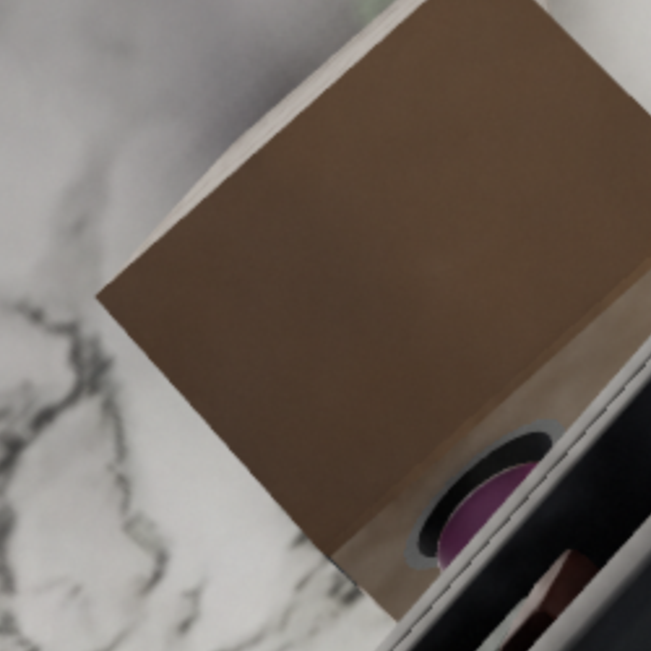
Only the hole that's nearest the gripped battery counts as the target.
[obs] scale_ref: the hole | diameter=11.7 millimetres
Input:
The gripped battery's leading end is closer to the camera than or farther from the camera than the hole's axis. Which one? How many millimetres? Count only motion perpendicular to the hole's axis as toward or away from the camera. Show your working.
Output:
Leading end at [496, 514], hole at [485, 495]
Gap along the axis ≈ 3.2 mm
Pushed straight in, it lands at [464, 480]
Its miss has a component of 24.8 px closer to the camera
Scale that way ≈ 5.13 px/mm
Offset = 24.8 / 5.13 = 4.8 mm
=> 4.8 mm closer
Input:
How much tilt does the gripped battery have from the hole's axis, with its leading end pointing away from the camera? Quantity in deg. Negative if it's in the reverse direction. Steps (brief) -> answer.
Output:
If it were straight, the gripped battery would be seen about 71° from end-on
It's seen about 60° from end-on
Its rear end leans 71 - 60 = 11° closer to the camera, so its leading end points farther from the camera
=> +11
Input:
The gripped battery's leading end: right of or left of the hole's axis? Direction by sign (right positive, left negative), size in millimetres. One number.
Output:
-0.4
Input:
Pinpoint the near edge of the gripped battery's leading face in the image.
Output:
[468, 484]
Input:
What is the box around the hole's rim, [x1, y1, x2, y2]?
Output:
[418, 432, 552, 557]
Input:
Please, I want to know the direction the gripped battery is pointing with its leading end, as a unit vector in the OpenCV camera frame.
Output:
[-0.57, -0.68, 0.46]
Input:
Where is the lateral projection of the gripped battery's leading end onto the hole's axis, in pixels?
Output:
[516, 528]
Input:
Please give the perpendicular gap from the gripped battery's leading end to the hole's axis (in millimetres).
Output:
4.8
